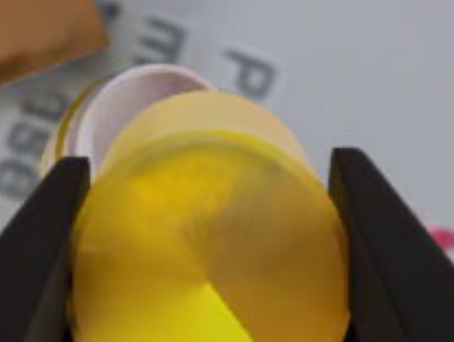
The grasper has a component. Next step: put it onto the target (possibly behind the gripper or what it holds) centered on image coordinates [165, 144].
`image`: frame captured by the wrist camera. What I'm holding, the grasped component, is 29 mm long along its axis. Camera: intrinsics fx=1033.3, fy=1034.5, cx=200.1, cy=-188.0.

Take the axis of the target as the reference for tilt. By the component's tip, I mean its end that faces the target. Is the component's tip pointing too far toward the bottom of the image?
No
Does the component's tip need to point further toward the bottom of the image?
Yes
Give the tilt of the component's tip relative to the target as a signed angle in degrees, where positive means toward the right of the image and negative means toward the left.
+9°
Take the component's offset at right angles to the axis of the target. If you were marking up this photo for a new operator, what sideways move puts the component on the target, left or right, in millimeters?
Left, 3.7 mm
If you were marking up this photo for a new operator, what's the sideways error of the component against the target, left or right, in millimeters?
Right, 3.7 mm
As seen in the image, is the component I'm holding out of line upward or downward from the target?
downward
